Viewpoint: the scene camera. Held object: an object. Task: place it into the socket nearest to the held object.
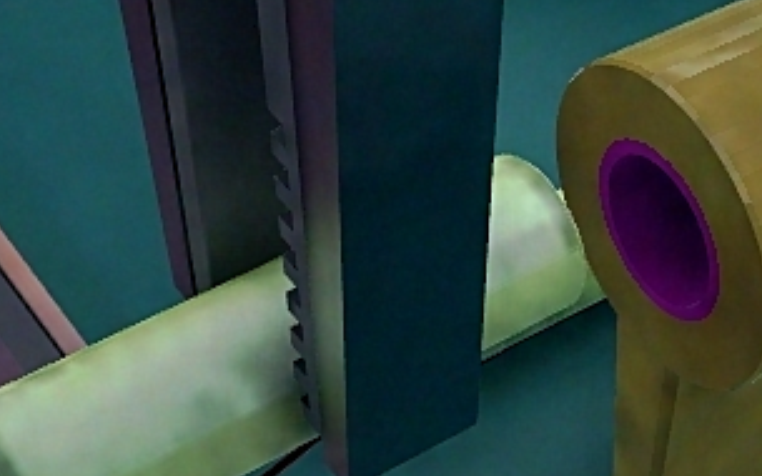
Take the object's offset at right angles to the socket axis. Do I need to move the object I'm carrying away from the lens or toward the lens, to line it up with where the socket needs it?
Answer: I need to move it away from the lens.
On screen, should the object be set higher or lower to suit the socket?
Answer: lower
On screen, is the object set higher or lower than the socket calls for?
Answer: higher
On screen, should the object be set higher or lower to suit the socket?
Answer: lower
